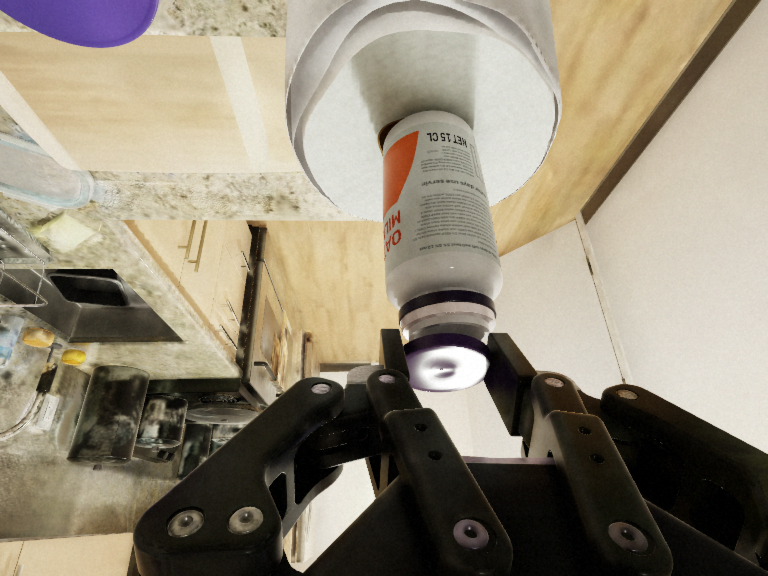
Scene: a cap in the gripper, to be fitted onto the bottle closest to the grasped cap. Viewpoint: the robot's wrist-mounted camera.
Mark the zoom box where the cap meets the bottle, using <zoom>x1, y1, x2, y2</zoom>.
<zoom>380, 260, 540, 420</zoom>
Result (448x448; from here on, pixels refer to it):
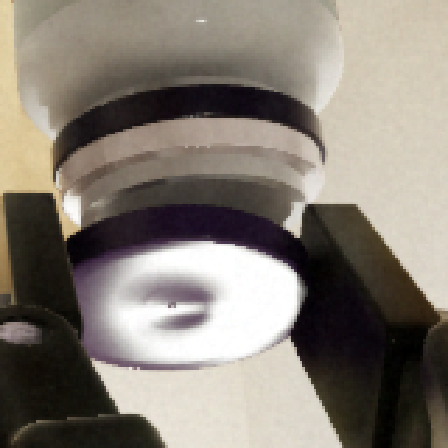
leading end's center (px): (174, 279)
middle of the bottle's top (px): (193, 218)
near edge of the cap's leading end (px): (165, 204)
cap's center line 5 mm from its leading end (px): (177, 311)
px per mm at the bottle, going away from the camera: 2.5
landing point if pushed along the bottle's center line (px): (169, 226)
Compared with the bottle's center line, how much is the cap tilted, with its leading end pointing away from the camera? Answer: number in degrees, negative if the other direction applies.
12
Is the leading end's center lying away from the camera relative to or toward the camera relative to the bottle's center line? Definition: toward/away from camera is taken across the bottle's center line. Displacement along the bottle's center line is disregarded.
away
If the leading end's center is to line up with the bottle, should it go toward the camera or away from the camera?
toward
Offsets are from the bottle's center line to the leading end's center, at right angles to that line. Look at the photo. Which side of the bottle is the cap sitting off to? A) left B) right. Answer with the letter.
A
